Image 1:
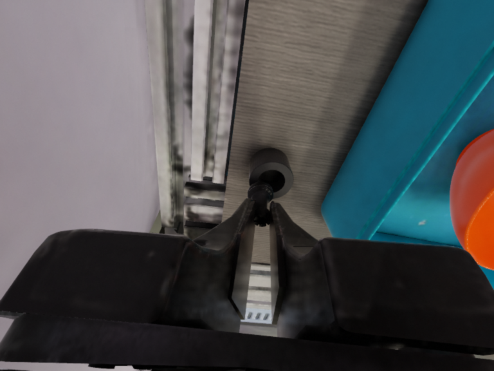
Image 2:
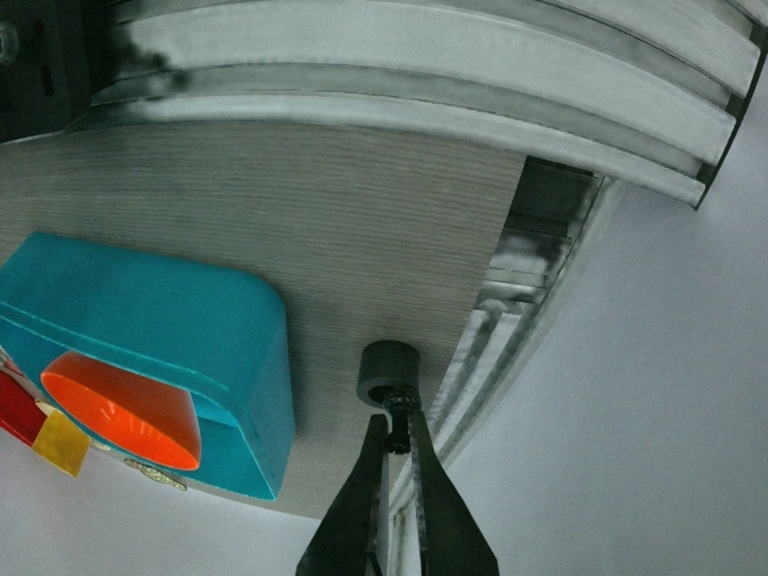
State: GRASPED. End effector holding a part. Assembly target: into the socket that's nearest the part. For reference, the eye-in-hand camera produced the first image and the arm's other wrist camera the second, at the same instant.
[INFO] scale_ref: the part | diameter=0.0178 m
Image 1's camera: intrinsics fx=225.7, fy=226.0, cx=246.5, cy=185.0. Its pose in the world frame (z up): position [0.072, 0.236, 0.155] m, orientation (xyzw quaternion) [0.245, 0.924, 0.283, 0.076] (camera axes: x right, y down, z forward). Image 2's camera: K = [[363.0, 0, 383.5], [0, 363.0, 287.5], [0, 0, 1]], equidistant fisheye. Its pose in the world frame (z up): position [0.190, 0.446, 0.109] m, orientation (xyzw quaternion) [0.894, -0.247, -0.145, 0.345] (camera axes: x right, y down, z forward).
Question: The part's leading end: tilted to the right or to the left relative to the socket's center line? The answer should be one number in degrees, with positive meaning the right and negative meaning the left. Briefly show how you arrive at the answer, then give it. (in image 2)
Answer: Leading end at (403, 398)
20 mm back along its center line: (399, 435)
If it were straight, that would be at (400, 437)
The difference has a component of 0.9 px to the left
At about 2.31 px/mm, that's 0.9 / 2.31 = 0.4 mm
Its tail end leans asin(0.4 / 20) = 1° that way, so its leading end points to the right
Answer: 1
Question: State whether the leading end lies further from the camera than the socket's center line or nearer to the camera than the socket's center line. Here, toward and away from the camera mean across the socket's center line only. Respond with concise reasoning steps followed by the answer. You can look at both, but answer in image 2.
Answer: Image 2: leading end at (403, 398), socket at (387, 395)
Image 1: leading end at (260, 191), socket at (271, 181)
Let g be the gap along the axis, d the offset away from image 2's camera, and s the offset to the right in image 2
s ≈ 7.4 mm
In image 2 it looks 0.6 mm out along the axis: 0.87 g + 0.49 d - 0.01 s = 0.6
In image 1 it looks 5.2 mm out along the axis: 0.55 g - 0.8 d - 0.22 s = 5.2
Solving: g = 4.0 mm, d = -5.8 mm
Answer: Nearer
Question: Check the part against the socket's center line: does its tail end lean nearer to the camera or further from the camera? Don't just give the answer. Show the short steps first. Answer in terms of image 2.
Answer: Leading end at (403, 398)
20 mm back along its center line: (399, 435)
If it were straight, that would be at (400, 437)
The difference has a component of 1.8 px nearer to the camera
At about 0.88 px/mm, that's 1.8 / 0.88 = 2.0 mm
Its tail end leans asin(2.0 / 20) = 6° that way, so its leading end points further from the camera
Answer: Nearer
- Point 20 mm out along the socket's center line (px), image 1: (274, 199)
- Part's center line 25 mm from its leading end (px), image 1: (262, 218)
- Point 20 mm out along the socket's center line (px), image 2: (383, 432)
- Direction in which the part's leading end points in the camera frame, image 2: [0.11, -0.61, 0.79]
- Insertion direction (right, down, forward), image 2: [0.09, -0.69, 0.72]
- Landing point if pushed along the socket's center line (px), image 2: (403, 390)
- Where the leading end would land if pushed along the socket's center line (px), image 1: (259, 187)
